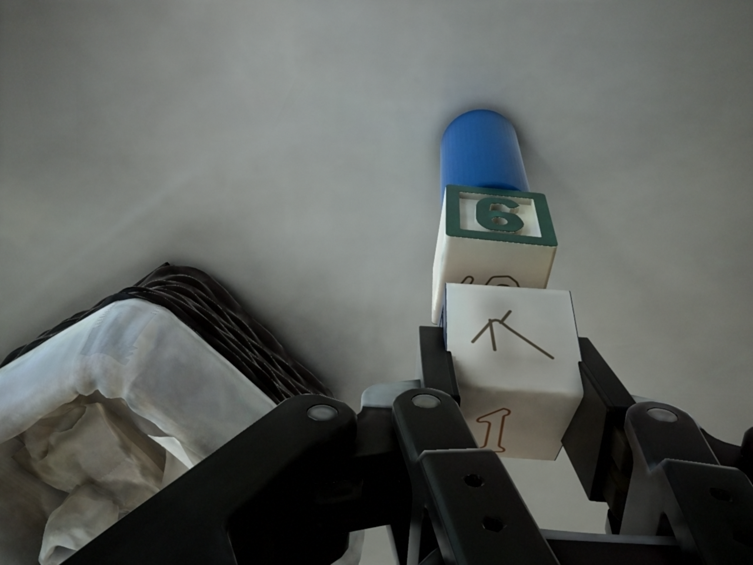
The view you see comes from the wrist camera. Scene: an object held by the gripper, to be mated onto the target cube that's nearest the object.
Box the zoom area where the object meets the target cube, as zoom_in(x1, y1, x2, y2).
zoom_in(360, 180, 630, 450)
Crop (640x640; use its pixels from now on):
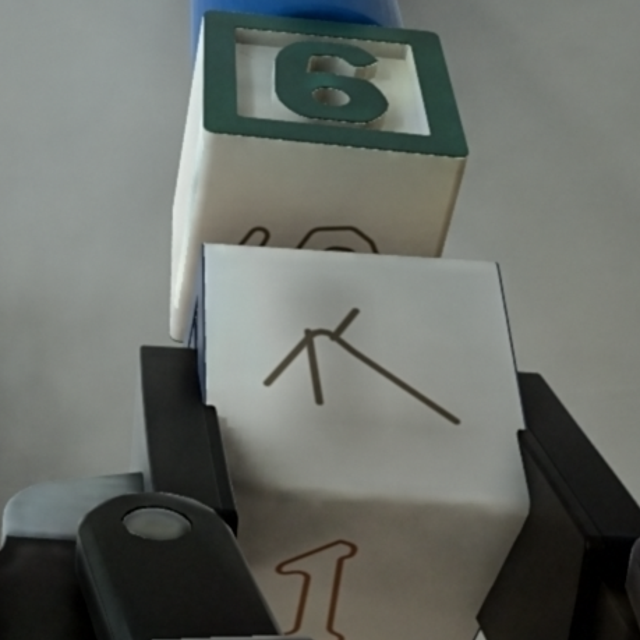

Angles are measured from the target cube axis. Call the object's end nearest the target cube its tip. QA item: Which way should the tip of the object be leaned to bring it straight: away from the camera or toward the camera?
The tip should be leaned 12.0° away from the camera.

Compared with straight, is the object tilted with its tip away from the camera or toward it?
It's tilted with its tip toward the camera.

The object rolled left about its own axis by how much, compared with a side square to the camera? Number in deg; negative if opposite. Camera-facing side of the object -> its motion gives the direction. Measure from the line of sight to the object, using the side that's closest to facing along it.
-13.7

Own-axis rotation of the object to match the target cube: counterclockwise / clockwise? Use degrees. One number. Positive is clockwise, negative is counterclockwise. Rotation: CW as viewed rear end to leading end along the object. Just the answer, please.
0.6

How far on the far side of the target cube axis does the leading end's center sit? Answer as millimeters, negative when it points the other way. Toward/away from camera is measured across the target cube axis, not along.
1.6
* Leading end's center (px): (323, 340)
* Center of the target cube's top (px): (313, 254)
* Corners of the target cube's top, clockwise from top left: (202, 130), (472, 157), (414, 368), (169, 342)
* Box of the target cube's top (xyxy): [169, 130, 472, 368]
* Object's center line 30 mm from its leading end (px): (347, 582)
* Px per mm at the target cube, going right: 8.8
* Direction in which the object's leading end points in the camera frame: [0.04, -0.74, 0.67]
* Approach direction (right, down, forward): [0.08, -0.58, 0.81]

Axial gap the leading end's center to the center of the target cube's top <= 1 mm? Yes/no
No
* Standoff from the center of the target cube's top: 13.6 mm
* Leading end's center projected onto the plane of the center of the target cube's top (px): (316, 266)
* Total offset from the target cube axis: 1.7 mm
